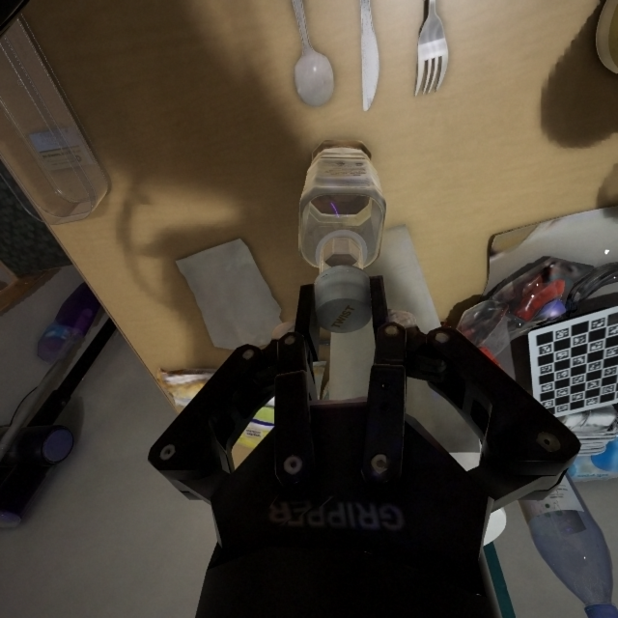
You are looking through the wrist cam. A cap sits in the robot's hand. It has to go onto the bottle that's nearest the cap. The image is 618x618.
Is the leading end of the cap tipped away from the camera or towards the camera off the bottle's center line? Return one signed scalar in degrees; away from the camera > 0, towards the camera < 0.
-14
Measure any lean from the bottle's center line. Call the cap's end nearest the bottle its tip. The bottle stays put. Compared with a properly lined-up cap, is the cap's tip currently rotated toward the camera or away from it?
The tip is rotated 14° toward the camera.
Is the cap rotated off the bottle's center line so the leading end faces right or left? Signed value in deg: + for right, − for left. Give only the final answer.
-1
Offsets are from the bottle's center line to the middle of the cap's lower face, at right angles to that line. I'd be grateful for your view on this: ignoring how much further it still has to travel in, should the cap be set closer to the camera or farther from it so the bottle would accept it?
closer
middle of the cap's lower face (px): (342, 286)
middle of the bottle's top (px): (341, 271)
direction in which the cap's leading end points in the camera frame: [0.03, -0.77, 0.64]
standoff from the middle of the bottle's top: 11.6 mm
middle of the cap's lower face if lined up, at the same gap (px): (341, 282)
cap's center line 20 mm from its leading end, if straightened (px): (342, 307)
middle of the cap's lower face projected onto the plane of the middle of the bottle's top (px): (342, 275)
